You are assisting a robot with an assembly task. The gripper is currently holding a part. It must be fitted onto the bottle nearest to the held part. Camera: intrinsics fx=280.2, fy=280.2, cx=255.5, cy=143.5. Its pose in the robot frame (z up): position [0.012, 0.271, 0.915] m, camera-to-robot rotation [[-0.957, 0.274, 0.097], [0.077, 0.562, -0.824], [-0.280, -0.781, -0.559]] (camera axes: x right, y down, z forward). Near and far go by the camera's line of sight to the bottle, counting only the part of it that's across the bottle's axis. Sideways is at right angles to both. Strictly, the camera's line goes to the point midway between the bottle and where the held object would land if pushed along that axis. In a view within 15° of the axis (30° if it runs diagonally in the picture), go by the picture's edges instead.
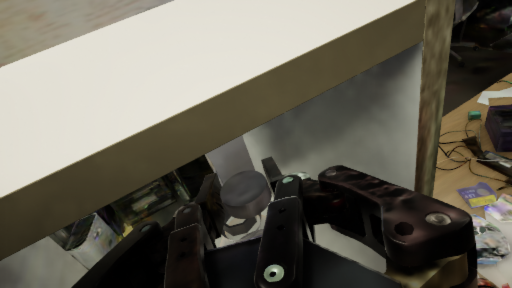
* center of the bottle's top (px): [235, 212]
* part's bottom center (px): [248, 199]
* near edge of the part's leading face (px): [256, 215]
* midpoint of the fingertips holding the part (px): [244, 179]
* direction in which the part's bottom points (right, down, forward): [0.29, 0.78, 0.56]
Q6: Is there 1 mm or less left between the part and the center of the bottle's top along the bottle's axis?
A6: no
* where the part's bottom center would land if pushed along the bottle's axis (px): [251, 206]
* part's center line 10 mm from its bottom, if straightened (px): [243, 188]
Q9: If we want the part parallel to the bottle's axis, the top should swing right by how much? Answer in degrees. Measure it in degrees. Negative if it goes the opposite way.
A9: 1
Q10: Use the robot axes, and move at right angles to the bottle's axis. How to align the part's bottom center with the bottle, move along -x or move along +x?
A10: +x
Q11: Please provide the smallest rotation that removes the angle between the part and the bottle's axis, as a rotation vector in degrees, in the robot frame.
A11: [0, -1, 0]
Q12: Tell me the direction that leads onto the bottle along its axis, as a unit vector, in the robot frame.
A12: [0.00, 0.00, -1.00]
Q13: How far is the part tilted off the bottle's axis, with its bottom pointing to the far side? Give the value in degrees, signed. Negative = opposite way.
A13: 0
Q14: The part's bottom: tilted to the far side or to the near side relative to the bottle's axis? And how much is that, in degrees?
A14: 0°
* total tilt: 1°
